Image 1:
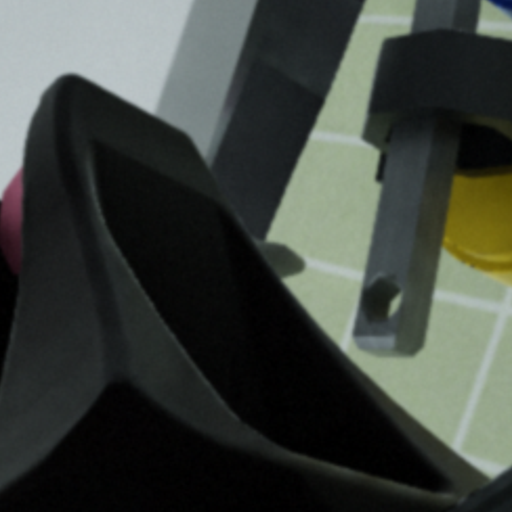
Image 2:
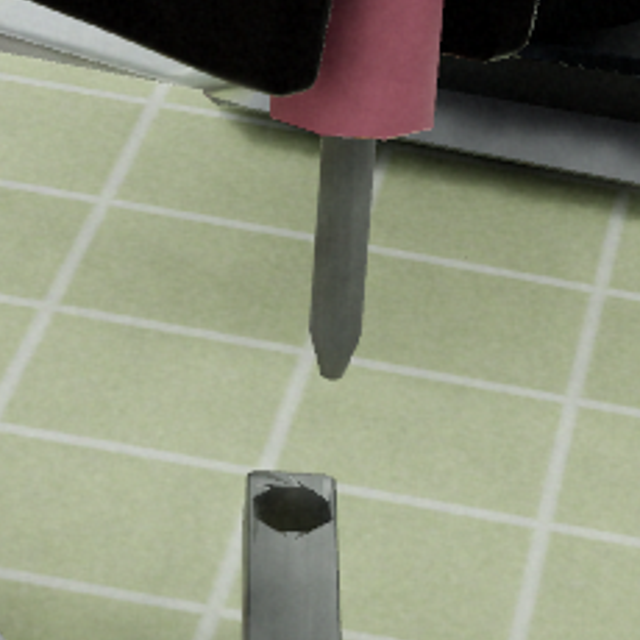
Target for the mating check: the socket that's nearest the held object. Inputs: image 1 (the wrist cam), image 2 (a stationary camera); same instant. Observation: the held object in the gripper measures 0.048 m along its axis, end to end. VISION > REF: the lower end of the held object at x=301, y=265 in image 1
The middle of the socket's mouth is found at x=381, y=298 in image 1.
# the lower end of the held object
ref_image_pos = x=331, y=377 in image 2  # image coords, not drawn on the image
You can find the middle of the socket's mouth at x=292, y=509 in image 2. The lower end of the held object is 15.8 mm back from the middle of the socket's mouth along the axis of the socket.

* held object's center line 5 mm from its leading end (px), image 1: x=277, y=261
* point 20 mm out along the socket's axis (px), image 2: x=309, y=338
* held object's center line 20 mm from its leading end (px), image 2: x=346, y=177
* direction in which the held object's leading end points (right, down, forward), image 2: [-0.09, 0.91, 0.40]
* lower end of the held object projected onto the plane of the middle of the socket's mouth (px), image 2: x=317, y=512
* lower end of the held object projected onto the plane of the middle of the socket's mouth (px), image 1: x=368, y=297
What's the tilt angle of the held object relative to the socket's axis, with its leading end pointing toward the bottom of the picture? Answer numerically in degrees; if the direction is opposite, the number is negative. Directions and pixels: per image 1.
-11
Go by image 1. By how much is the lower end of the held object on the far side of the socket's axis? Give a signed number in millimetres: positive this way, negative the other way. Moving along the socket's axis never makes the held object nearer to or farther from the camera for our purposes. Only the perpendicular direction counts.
2.4
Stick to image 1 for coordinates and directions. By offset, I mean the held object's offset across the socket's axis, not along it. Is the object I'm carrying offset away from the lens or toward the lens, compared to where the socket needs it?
It's offset away from the lens.
